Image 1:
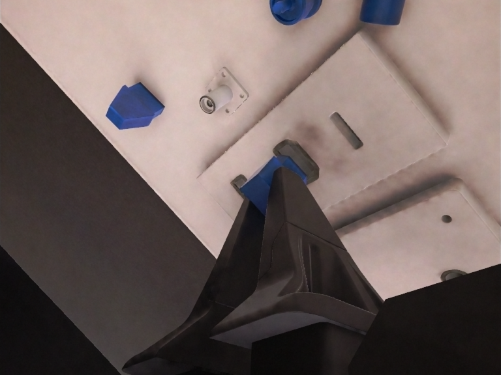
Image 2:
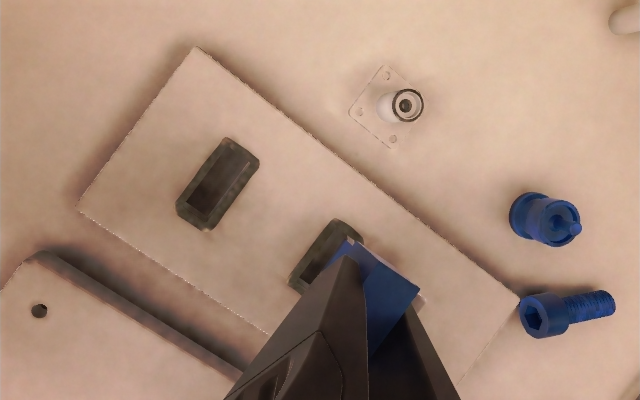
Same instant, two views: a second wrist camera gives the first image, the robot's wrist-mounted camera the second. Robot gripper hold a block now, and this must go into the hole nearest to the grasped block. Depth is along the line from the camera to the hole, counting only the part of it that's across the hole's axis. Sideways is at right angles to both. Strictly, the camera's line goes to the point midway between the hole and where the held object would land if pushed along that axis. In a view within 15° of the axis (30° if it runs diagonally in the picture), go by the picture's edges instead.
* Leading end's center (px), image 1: (291, 170)
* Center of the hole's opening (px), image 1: (297, 161)
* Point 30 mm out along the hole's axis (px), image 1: (266, 198)
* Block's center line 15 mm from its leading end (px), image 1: (277, 188)
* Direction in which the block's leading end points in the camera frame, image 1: [0.44, -0.49, 0.75]
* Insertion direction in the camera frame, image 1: [0.49, -0.52, 0.69]
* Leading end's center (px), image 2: (337, 275)
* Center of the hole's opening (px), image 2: (330, 264)
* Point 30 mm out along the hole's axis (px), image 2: (357, 300)
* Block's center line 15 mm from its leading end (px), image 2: (355, 296)
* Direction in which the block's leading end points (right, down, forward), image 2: [-0.24, -0.19, 0.95]
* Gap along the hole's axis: 8.3 mm
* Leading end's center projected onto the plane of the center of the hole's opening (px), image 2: (331, 266)
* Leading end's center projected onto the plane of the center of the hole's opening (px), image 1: (299, 161)
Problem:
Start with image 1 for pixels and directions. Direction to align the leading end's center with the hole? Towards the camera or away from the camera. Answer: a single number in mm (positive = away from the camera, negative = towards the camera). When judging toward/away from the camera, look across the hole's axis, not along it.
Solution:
0.6
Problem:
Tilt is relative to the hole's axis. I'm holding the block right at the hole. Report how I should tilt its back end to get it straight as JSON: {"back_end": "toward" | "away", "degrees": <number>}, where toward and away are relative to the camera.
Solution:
{"back_end": "away", "degrees": 5}
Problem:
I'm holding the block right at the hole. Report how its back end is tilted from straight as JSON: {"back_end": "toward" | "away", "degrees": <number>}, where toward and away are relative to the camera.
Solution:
{"back_end": "toward", "degrees": 5}
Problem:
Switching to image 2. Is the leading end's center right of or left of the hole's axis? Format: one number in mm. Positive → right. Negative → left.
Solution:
0.3
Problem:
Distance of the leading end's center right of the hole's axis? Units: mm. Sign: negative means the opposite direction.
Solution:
0.3
